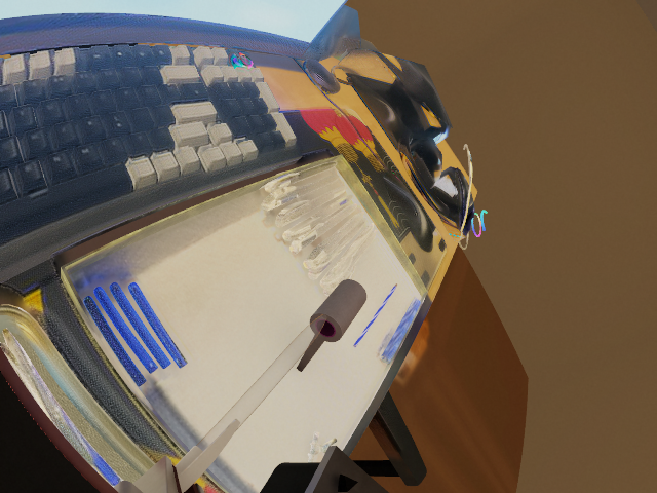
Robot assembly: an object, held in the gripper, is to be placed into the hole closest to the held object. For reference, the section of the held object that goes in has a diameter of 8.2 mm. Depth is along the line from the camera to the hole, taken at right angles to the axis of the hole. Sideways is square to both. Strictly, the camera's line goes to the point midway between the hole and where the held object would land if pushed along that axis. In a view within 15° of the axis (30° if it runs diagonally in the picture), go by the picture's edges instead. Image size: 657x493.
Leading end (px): (324, 316)
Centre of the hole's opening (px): (325, 328)
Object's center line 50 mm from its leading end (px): (271, 377)
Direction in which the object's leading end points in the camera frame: [0.51, -0.47, 0.72]
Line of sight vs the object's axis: 53 degrees
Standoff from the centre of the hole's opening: 2 mm
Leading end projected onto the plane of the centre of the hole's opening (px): (326, 314)
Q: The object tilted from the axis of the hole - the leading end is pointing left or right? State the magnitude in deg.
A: Right, 1 degree
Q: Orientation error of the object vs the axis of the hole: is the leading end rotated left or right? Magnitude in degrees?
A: Right, 1 degree
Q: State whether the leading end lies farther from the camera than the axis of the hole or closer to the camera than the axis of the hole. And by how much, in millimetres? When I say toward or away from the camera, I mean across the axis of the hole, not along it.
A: Closer, 10 mm
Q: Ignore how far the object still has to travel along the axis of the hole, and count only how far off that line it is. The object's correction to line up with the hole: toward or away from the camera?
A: Away
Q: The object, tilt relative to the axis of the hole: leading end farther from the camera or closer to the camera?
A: Closer
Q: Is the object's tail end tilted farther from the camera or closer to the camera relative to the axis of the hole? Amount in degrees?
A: Farther, 6 degrees
